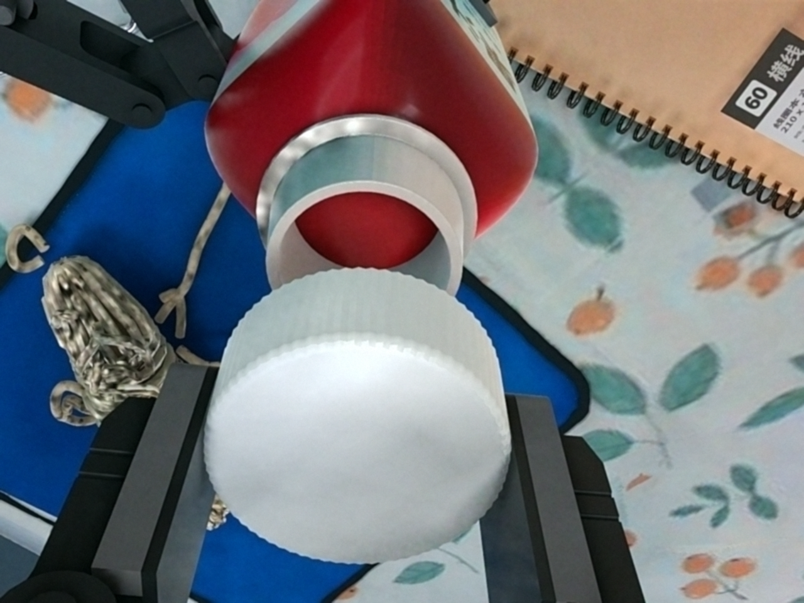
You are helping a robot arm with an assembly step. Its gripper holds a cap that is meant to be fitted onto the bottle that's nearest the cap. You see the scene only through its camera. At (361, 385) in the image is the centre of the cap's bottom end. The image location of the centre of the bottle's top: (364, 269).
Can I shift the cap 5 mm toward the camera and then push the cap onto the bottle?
Yes. It's already straight, so go ahead.

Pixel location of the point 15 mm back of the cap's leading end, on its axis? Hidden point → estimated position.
(357, 457)

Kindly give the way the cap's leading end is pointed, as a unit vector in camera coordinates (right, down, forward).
[-0.01, -0.54, 0.84]

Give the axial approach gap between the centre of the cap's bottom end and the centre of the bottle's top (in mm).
24 mm

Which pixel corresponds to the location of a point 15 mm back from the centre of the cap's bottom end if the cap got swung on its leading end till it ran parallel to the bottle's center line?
(356, 459)

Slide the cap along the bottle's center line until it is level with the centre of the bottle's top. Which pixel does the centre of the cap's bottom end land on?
(367, 293)
